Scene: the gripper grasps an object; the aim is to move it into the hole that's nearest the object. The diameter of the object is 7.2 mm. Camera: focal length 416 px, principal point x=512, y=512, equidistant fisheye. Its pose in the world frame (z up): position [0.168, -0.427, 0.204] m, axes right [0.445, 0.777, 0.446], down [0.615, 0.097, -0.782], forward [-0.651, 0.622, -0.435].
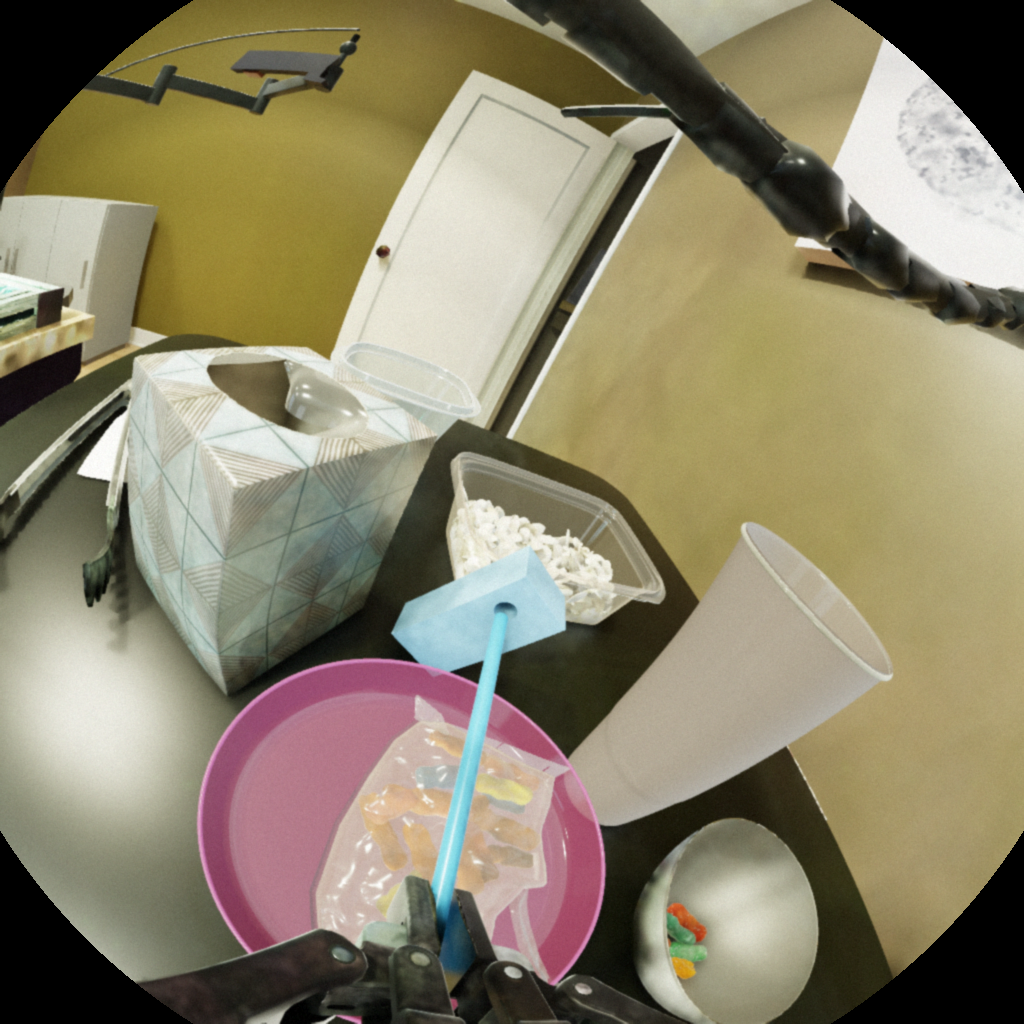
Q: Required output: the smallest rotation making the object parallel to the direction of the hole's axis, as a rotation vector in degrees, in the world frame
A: [-2, -2, 0]
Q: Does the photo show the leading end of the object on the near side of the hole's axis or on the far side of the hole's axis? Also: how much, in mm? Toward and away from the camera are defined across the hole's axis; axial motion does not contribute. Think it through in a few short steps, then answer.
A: Leading end at x=501, y=616, hole at x=505, y=611
Gap along the axis ≈ 1.7 mm
Pushed straight in, it lands at x=501, y=614
Its miss has a component of 3.8 px to the far side
Scale that way ≈ 1.47 px/mm
Offset = 3.8 / 1.47 = 2.6 mm
So: 2.6 mm to the far side
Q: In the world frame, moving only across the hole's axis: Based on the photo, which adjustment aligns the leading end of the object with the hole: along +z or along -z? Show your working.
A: Move right ≈ 1.6 mm, along [0.56, 0.77, 0.32]
Move to the far side ≈ -2.6 mm, along [0.19, 0.26, -0.95]
z: 1.6 × 0.32 + -2.6 × -0.95 = 3.0 mm
So: +z
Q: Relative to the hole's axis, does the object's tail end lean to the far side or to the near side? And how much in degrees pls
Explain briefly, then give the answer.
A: If it were straight, the object would be seen about 41° from end-on
It's seen about 44° from end-on
Its tail end leans 44 - 41 = 3° to the far side, so its leading end points to the near side
So: 3° to the far side
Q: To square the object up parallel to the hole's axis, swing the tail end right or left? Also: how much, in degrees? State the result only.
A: 1° right
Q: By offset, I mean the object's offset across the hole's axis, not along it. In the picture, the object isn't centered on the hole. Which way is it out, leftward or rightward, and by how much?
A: Leftward, 1.6 mm
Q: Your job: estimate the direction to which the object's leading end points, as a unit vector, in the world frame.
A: [-0.81, 0.59, 0.05]
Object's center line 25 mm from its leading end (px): x=493, y=652
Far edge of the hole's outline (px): x=504, y=620
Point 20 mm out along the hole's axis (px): x=501, y=638
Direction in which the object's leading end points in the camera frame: [0.12, -0.48, 0.87]
